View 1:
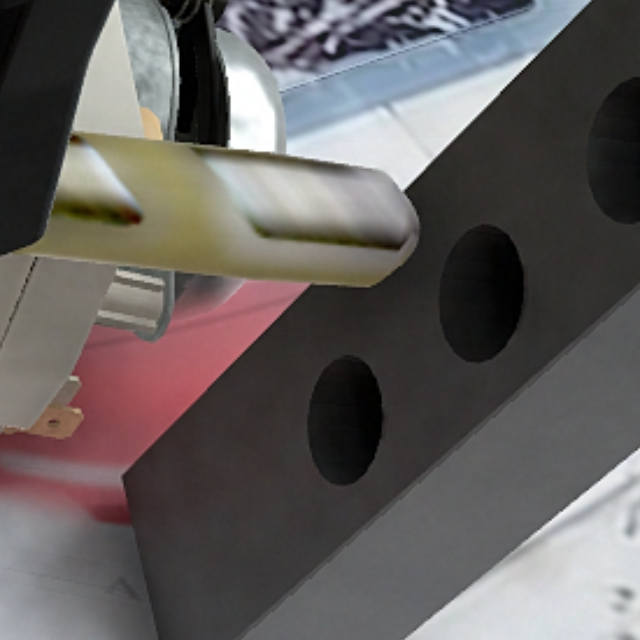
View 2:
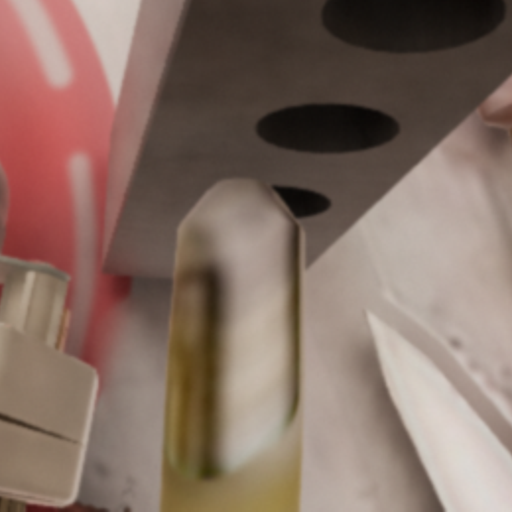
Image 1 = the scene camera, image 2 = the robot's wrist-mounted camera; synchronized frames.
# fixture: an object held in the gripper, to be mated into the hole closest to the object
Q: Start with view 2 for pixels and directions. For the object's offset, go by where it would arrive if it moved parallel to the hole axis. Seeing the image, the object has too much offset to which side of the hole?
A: The left
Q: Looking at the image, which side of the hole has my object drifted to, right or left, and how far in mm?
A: Left, 9.3 mm
